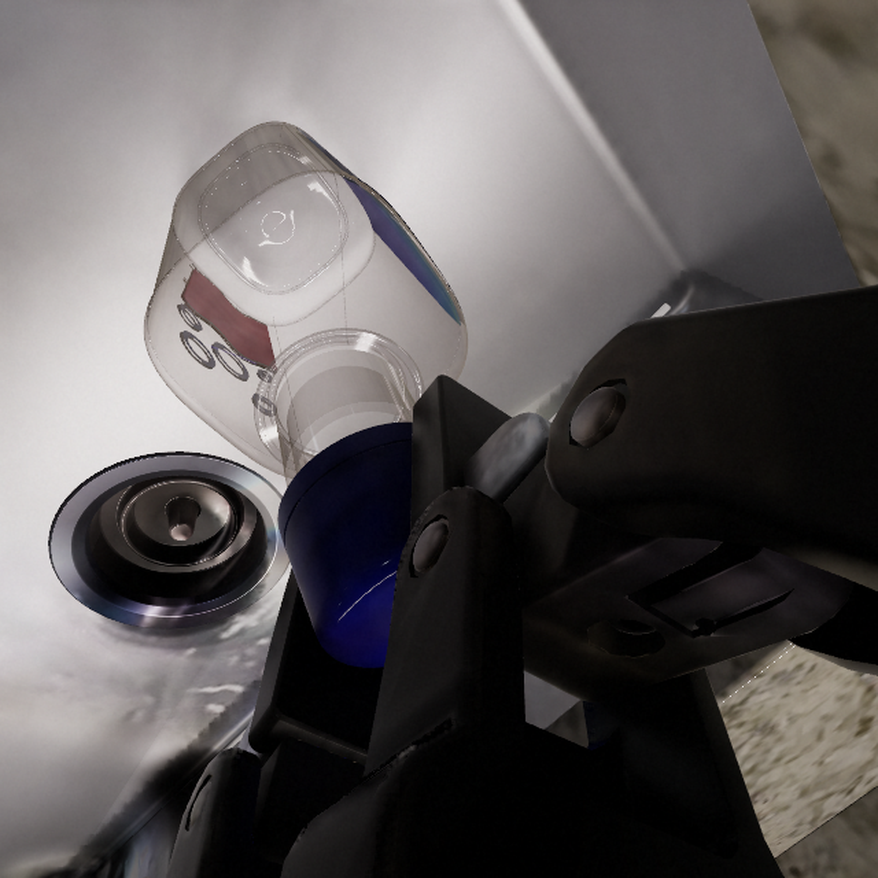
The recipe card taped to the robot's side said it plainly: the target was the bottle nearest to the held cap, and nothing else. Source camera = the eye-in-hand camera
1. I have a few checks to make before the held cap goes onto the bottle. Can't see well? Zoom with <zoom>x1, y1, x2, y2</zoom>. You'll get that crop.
<zoom>190, 320, 540, 670</zoom>
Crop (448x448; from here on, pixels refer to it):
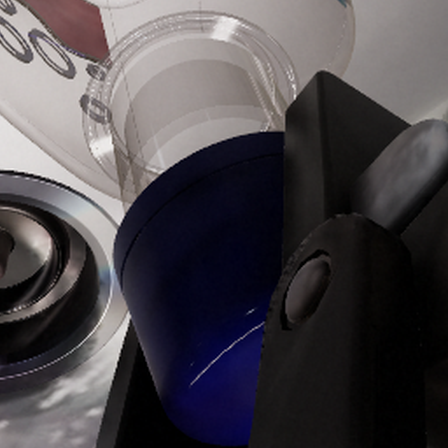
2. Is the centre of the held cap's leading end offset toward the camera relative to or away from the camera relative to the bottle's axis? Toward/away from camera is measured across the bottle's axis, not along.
away
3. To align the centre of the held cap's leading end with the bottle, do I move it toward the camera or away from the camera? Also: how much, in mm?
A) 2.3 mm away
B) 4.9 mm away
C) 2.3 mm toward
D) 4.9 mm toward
C
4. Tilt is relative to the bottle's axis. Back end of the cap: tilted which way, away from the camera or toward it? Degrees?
Away from the camera, 14°
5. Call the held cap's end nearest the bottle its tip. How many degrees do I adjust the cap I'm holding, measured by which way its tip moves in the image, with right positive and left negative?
5°
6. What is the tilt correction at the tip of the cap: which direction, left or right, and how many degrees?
Right, 5°
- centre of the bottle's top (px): (224, 192)
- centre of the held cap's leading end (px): (237, 226)
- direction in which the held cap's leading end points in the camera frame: [-0.42, -0.65, 0.63]
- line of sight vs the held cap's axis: 53°
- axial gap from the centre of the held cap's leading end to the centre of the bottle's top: 4.4 mm
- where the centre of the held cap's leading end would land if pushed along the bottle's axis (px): (230, 206)
